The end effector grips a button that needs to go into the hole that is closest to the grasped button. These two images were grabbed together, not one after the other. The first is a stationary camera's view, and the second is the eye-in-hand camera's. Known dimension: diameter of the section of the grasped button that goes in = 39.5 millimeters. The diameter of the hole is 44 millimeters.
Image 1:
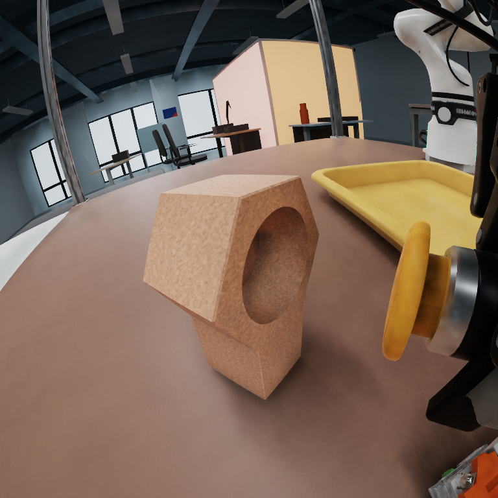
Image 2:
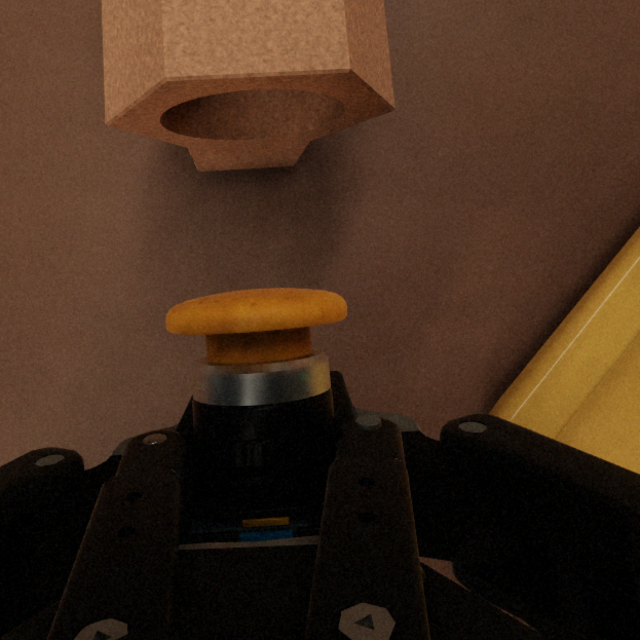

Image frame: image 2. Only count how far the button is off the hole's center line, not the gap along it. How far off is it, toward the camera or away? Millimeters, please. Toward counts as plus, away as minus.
+5 mm
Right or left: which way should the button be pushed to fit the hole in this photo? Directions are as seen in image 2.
It should be pushed to the right.
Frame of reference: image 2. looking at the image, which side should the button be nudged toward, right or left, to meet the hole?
right
